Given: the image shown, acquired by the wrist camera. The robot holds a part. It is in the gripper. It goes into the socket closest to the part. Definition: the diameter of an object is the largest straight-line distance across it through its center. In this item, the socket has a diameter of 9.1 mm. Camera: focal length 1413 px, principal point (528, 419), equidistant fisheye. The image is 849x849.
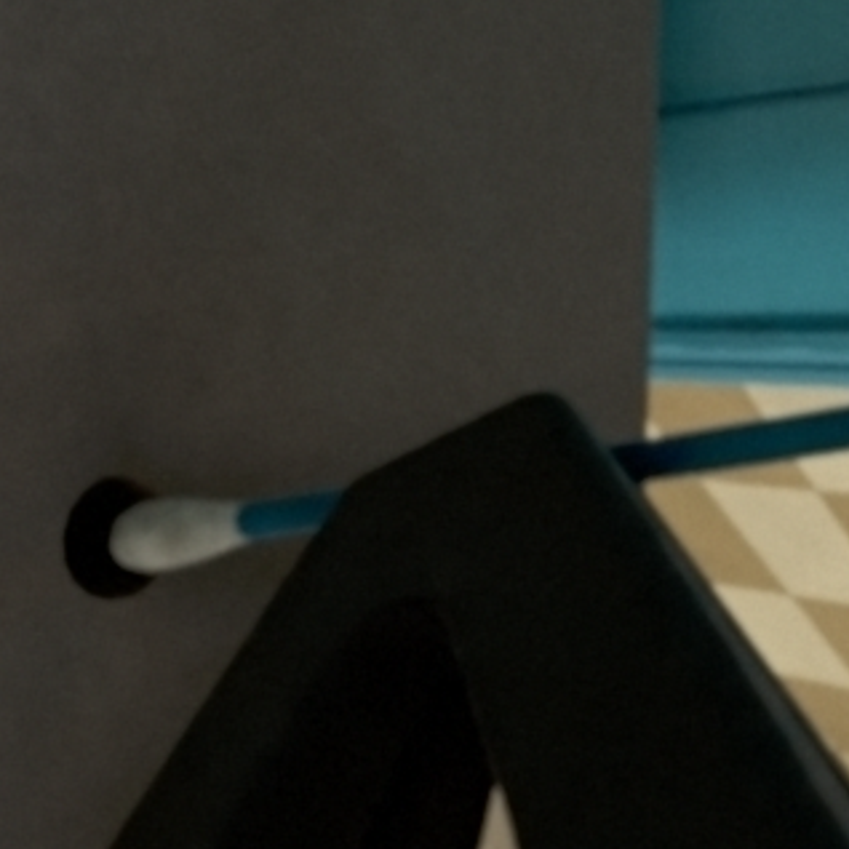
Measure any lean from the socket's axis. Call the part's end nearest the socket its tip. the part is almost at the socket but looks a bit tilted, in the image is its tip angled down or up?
its tip is angled down.

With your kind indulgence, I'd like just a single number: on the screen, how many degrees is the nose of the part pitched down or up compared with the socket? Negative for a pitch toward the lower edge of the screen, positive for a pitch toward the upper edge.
-15.7°

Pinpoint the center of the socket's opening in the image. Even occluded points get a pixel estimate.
(117, 539)

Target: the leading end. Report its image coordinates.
(122, 540)

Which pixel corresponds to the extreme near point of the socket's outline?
(66, 520)

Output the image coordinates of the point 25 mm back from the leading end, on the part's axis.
(361, 505)

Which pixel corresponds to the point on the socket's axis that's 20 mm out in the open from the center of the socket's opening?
(279, 597)

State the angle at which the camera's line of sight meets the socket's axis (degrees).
31.9°

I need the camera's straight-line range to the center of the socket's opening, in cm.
10.4 cm

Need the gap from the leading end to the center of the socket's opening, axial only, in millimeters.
0.3 mm

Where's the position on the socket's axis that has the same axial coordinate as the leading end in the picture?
(119, 539)

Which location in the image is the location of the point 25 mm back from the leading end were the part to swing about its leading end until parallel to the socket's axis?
(335, 615)

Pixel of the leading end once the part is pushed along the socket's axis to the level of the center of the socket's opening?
(120, 539)
